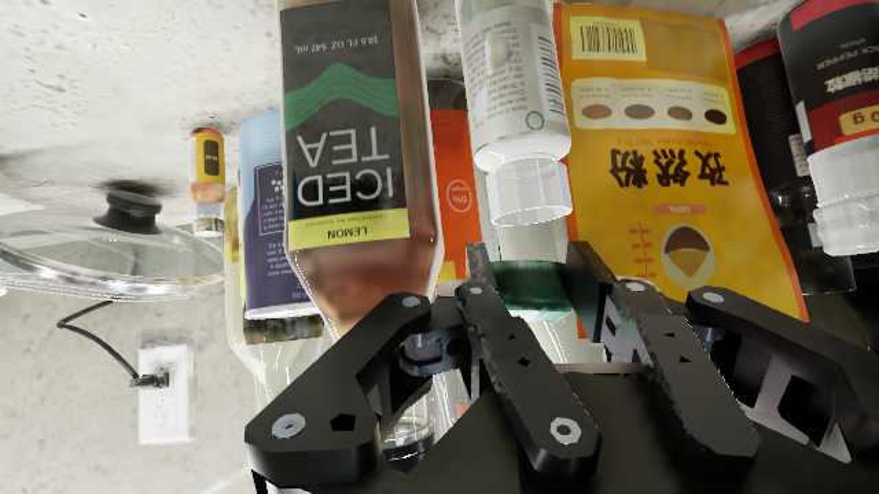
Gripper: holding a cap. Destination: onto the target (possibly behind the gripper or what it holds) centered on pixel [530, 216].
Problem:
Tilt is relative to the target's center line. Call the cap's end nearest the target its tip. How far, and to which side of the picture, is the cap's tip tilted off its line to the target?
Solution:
7° to the right

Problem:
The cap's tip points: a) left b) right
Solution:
b

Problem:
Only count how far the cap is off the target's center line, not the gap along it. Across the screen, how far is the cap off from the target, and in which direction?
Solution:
7 mm to the left

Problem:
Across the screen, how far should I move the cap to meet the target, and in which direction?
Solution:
7 mm to the right
